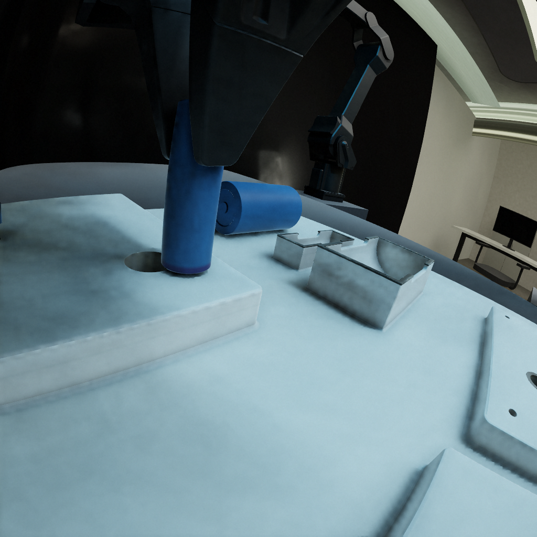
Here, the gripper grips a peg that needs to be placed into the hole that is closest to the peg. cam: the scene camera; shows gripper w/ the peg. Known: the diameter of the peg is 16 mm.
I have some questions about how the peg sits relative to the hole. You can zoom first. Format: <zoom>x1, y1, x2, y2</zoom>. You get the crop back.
<zoom>80, 120, 300, 340</zoom>
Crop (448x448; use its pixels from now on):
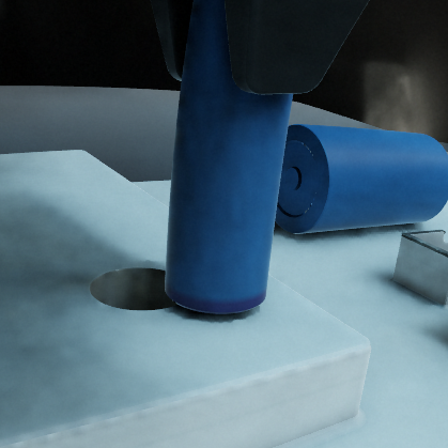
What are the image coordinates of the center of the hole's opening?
x=141, y=286
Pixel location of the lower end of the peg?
x=215, y=293
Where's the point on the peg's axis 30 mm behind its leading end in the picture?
x=235, y=98
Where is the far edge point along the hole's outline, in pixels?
x=144, y=267
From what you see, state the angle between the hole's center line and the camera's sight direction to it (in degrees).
66°
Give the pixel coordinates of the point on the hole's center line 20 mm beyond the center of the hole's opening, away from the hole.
x=147, y=163
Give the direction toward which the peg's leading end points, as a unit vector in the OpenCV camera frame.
[-0.18, 0.91, 0.37]
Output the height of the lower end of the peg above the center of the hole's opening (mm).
1.2 mm
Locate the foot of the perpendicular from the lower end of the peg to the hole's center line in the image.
x=141, y=280
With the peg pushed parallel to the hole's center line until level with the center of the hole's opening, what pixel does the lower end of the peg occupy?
x=214, y=299
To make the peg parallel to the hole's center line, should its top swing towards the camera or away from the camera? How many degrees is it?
Towards, 1°
